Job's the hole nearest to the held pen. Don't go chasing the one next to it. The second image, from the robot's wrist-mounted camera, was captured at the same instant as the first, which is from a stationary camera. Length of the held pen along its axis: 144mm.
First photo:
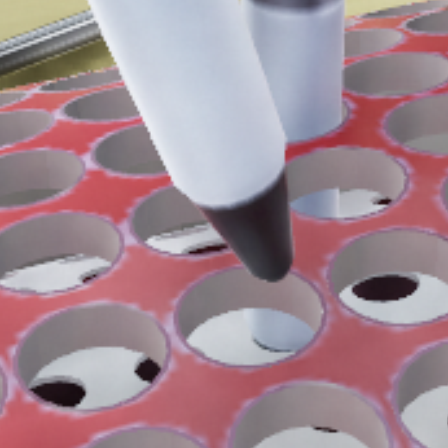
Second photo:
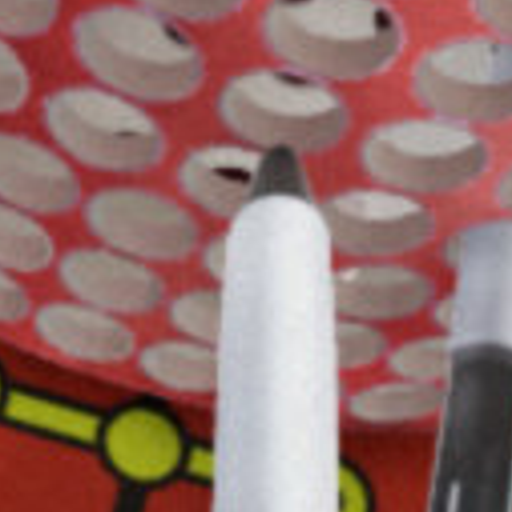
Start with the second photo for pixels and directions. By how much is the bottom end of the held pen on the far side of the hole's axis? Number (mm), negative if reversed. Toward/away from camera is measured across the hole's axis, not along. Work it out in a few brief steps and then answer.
The second photo: leading end at (279, 152), hole at (281, 112)
The first photo: leading end at (276, 273), hole at (251, 315)
Let g be the gap along the axis, d the offset away from the second photo's camera, and s the offset to the right in the second photo
s ≈ 0.6 mm
In the second photo it looks 4.3 mm out along the axis: 0.79 g + 0.61 d = 4.3
In the first photo it looks 2.3 mm across the axis (right is positive): 0.88 d - 0.48 s = 2.3
Solving: g = 3.2 mm, d = 2.9 mm
Final answer: 2.9
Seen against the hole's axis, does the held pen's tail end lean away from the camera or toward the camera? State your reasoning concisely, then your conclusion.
If it were straight, the held pen would be seen about 54° from end-on
It's seen about 40° from end-on
Its tail end leans 54 - 40 = 14° toward the camera, so its leading end points away from the camera
Final answer: Toward
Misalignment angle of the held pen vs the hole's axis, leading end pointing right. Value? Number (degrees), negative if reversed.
-7
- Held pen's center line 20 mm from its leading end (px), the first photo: (202, 94)
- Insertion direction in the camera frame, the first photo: [-0.01, 0.75, 0.66]
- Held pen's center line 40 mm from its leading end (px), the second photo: (276, 443)
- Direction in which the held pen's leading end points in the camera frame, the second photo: [0.04, -0.74, 0.67]
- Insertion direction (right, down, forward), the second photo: [0.18, -0.86, 0.47]
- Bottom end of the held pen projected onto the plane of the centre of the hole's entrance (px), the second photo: (284, 130)
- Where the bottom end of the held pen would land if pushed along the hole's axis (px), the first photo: (277, 299)
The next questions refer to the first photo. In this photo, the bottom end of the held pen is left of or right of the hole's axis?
Right
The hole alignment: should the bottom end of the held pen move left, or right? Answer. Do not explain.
Left
